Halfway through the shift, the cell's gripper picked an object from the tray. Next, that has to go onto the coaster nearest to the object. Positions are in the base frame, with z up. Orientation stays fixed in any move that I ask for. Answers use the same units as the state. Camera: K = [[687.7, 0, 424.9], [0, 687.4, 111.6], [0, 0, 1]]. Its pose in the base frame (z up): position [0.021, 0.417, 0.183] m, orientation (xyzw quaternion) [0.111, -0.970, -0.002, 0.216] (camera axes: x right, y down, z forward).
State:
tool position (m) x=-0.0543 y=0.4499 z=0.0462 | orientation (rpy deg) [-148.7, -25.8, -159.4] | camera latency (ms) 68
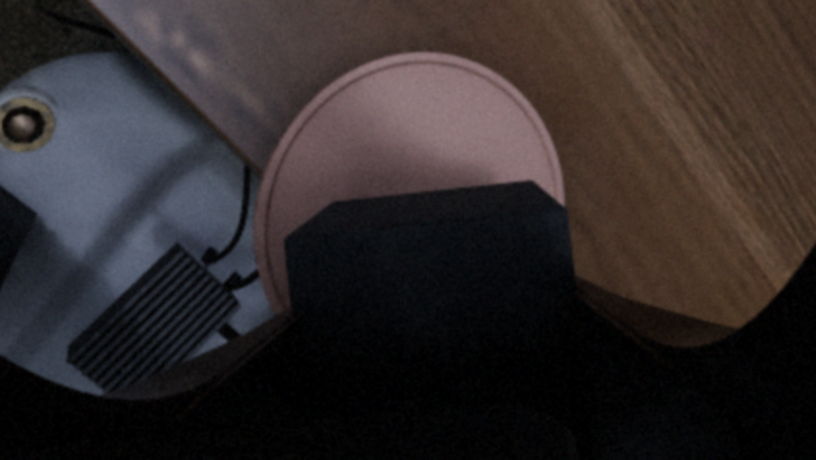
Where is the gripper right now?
x=-0.0543 y=0.4499 z=0.0462
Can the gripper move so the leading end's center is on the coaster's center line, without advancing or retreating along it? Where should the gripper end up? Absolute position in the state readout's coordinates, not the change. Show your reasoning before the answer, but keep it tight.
Now at x=-0.0543 y=0.4499 z=0.0462
Move by x=0.0019 y=-0.0150 z=0.0000
x: -0.0543 + 0.0019 = -0.0524
y: 0.4499 - 0.0150 = 0.4349
z: 0.0462 + 0.0000 = 0.0462
=> x=-0.0524 y=0.4349 z=0.0462
